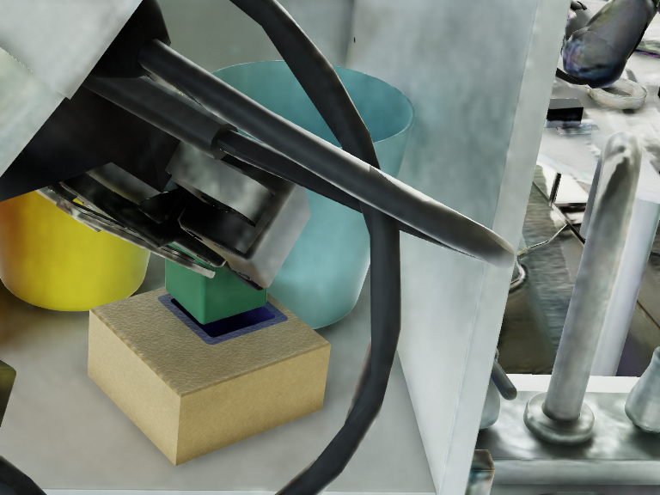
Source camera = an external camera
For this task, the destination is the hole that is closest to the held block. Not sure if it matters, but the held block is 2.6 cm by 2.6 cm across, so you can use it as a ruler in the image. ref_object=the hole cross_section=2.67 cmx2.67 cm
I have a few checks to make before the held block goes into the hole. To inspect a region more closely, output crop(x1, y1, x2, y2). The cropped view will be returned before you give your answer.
crop(130, 230, 340, 440)
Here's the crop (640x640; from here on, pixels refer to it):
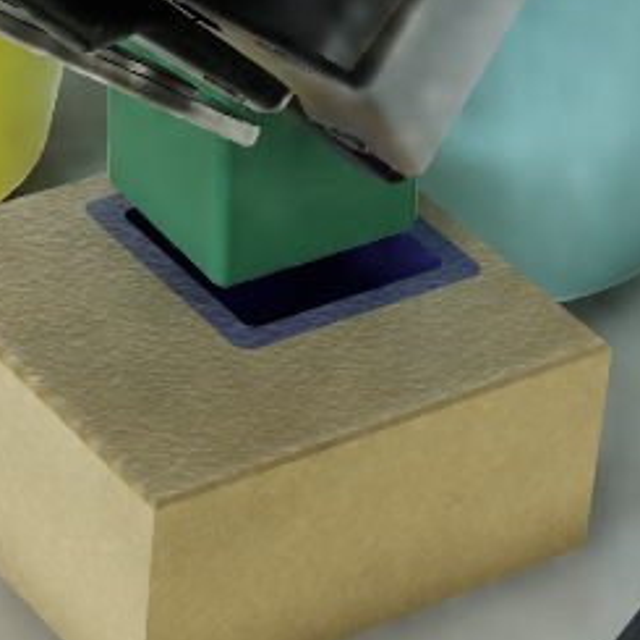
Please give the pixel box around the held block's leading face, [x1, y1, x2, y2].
[103, 124, 420, 294]
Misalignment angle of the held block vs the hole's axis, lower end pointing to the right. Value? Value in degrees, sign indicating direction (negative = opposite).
3
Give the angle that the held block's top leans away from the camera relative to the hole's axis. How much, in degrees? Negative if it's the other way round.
0
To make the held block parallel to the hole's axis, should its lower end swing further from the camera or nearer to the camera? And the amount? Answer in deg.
0 degrees
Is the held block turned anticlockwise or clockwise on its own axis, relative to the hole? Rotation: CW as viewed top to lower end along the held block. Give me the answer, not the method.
Clockwise
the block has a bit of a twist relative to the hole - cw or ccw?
cw
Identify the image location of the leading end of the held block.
[261, 206]
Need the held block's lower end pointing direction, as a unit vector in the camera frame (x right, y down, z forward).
[-0.07, 0.86, 0.50]
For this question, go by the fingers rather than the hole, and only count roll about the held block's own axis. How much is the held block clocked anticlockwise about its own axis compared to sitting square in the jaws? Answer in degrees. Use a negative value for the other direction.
-18
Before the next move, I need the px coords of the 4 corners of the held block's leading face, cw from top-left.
[103, 182], [300, 124], [420, 230], [219, 294]
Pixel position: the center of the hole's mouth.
[282, 238]
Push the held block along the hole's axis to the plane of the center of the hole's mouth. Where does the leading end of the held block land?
[259, 229]
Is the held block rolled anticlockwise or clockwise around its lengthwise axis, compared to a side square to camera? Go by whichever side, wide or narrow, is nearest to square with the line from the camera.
Anticlockwise
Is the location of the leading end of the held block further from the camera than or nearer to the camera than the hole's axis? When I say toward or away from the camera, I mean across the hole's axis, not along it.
Further
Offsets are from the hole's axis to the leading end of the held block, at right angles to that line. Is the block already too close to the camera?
No
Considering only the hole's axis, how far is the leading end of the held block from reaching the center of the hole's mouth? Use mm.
3.1 mm
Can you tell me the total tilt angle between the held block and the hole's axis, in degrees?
3 degrees
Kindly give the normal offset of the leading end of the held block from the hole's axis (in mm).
3.1 mm
